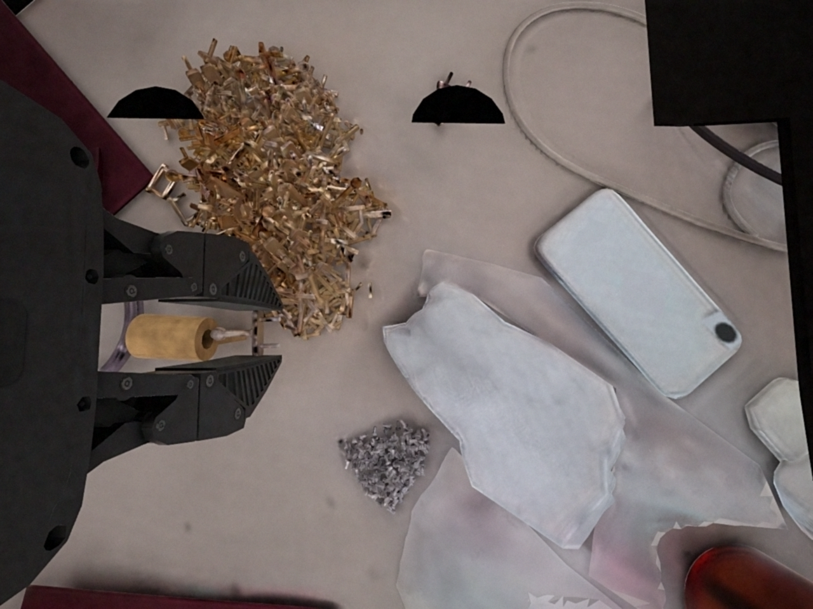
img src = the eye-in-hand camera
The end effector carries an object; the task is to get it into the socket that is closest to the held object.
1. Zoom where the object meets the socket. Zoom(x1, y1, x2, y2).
zoom(170, 280, 270, 380)
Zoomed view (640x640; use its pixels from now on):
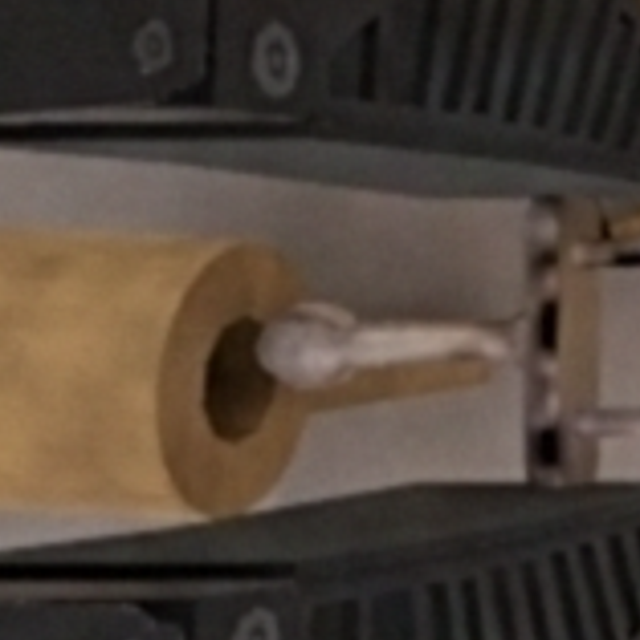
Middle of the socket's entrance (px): [240, 380]
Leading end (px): [271, 347]
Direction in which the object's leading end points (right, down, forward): [-1.00, 0.03, 0.07]
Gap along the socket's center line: 2.3 mm
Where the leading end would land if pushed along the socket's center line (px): [245, 346]

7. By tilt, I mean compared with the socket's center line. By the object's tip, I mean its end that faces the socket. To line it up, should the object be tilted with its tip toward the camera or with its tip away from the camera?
Tilt it 4° with its tip toward the camera.

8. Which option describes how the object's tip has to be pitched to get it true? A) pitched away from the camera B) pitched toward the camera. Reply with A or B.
B

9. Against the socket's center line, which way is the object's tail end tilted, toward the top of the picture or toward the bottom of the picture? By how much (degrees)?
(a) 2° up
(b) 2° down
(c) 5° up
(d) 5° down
c

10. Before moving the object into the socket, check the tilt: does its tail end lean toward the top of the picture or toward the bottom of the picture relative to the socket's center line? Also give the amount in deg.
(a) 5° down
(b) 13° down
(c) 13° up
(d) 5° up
d
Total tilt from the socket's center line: 6°
